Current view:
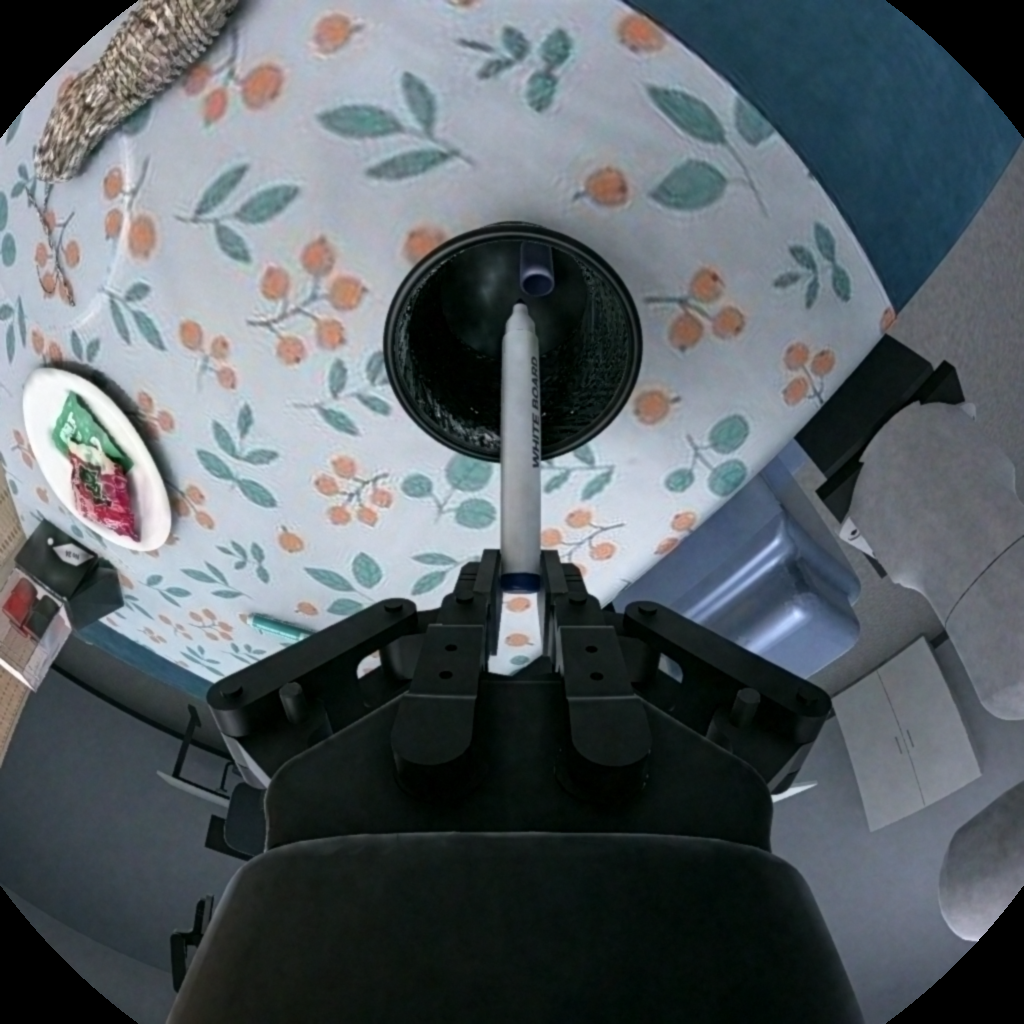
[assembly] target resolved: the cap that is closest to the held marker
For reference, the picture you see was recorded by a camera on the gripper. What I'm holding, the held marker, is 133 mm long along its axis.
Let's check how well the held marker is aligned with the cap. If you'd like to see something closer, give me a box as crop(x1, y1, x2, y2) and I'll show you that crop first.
crop(480, 260, 580, 360)
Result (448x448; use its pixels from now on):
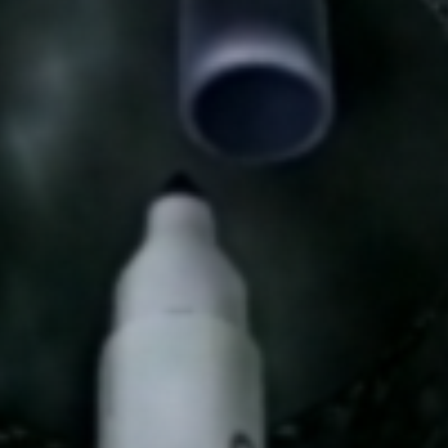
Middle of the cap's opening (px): (257, 112)
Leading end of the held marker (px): (179, 177)
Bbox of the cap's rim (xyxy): [192, 66, 321, 156]
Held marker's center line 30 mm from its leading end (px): (180, 392)
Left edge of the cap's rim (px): (191, 113)
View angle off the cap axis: 44 degrees
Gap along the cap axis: 6 mm
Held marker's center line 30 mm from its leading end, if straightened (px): (180, 395)
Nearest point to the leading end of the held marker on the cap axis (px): (258, 151)
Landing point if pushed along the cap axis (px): (179, 138)
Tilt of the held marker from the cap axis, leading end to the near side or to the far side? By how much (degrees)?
Far side, 1 degree
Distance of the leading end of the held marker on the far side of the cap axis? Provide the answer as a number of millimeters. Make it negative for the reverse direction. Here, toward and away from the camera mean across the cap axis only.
4
